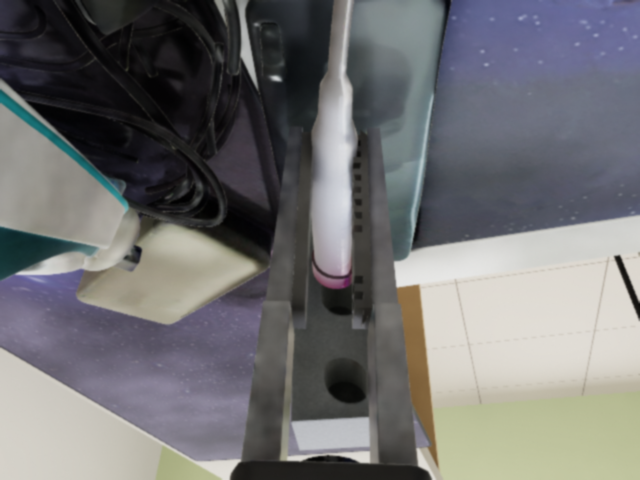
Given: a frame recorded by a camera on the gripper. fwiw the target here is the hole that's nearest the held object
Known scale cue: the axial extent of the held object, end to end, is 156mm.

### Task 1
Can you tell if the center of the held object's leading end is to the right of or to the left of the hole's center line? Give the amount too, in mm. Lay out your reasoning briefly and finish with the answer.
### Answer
Leading end at (332, 271), hole at (340, 296)
Gap along the axis ≈ 19.3 mm
Pushed straight in, it lands at (334, 300)
Its miss has a component of 5.8 px left
Scale that way ≈ 2.55 px/mm
Offset = 5.8 / 2.55 = 2.3 mm
Answer: Left, 2.3 mm

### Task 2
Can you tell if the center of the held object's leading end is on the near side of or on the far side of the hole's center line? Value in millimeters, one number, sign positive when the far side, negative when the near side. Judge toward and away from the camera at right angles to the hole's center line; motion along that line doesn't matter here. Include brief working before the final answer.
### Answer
Leading end at (332, 271), hole at (340, 296)
Gap along the axis ≈ 19.3 mm
Pushed straight in, it lands at (334, 300)
Its miss has a component of 3.1 px to the near side
Scale that way ≈ 2.18 px/mm
Offset = 3.1 / 2.18 = 1.4 mm
Answer: -1.4

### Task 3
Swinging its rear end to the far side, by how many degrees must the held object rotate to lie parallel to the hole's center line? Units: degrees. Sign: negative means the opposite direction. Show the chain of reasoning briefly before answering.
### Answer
If it were straight, the held object would be seen about 35° from end-on
It's seen about 36° from end-on
Its rear end leans 36 - 35 = 1° to the far side, so its leading end points to the near side
Answer: -1

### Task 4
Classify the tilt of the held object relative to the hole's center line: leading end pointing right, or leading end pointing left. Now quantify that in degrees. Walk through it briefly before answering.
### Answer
Leading end at (332, 271)
50 mm back along its center line: (336, 170)
If it were straight, that would be at (325, 172)
The difference has a component of 11.1 px right
At about 3.49 px/mm, that's 11.1 / 3.49 = 3.2 mm
Its rear end leans asin(3.2 / 50) = 4° that way, so its leading end points left
Answer: Left, 4°
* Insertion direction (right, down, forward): [0.06, 0.62, 0.78]
